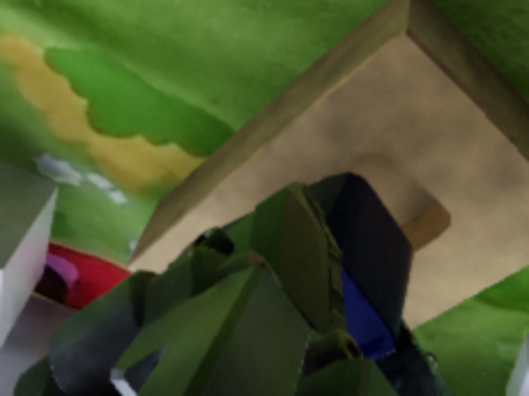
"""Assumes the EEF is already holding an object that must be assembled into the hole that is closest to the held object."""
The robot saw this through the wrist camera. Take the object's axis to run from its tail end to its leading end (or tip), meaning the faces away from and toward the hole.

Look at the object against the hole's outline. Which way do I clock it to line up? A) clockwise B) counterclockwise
B
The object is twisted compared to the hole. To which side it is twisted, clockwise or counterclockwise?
Clockwise
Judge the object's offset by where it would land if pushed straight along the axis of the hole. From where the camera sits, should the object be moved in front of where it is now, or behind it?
behind
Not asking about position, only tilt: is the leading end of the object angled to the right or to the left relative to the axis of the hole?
Right
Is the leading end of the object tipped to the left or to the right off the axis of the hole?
Right
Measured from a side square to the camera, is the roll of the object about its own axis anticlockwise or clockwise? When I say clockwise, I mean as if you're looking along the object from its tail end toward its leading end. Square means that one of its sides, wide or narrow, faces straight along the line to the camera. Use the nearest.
Clockwise
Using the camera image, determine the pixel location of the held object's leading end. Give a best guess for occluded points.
[293, 250]
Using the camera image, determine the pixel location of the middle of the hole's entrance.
[333, 241]
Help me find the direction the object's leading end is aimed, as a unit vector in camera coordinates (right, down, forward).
[0.29, -0.62, 0.73]
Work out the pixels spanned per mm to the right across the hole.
4.6
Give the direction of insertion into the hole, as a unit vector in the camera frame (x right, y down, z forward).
[0.19, -0.68, 0.71]
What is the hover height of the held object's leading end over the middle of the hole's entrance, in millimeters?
14.9
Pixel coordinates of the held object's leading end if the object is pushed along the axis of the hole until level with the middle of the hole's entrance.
[306, 203]
